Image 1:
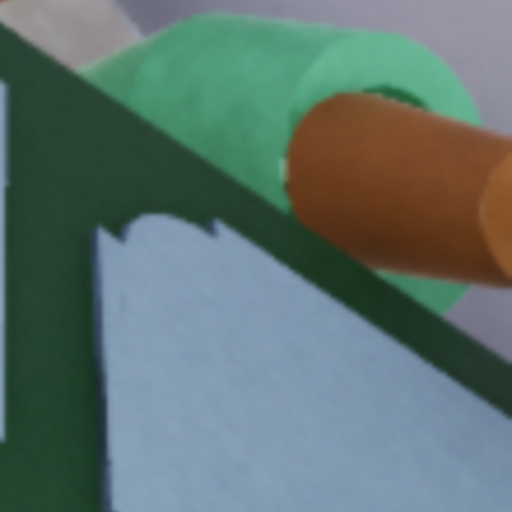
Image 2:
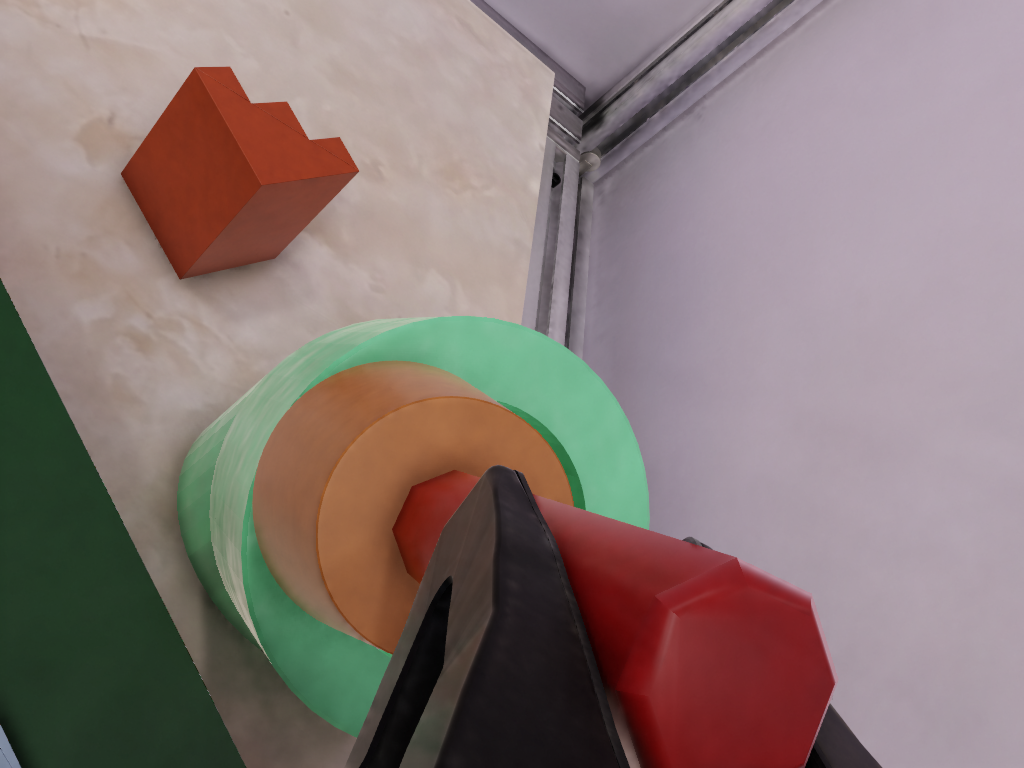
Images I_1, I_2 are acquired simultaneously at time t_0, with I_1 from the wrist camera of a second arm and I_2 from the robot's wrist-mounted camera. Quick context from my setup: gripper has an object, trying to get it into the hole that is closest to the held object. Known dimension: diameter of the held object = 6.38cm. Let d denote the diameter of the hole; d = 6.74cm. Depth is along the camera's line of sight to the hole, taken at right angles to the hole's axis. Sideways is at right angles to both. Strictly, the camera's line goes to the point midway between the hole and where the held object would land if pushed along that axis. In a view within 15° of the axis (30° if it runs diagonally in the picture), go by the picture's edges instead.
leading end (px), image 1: (364, 180)
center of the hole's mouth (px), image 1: (392, 177)
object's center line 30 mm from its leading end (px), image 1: (465, 203)
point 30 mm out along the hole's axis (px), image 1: (503, 199)
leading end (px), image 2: (395, 498)
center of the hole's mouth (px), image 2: (465, 535)
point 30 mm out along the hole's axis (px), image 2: (518, 561)
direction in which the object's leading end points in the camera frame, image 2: [-0.31, 0.01, 0.95]
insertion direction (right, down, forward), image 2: [-0.42, -0.05, 0.90]
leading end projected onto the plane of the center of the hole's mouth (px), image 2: (389, 495)
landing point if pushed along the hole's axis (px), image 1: (348, 176)
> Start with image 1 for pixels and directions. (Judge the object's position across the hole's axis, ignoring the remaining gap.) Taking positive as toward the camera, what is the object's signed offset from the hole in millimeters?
+22 mm
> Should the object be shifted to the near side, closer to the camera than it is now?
No
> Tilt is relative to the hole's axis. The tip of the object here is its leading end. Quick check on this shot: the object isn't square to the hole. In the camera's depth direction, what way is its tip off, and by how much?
Away from the camera, 8°
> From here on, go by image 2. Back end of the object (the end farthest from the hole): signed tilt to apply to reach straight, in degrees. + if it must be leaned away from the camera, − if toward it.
8°
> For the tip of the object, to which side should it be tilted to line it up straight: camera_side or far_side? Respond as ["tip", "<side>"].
["tip", "camera_side"]
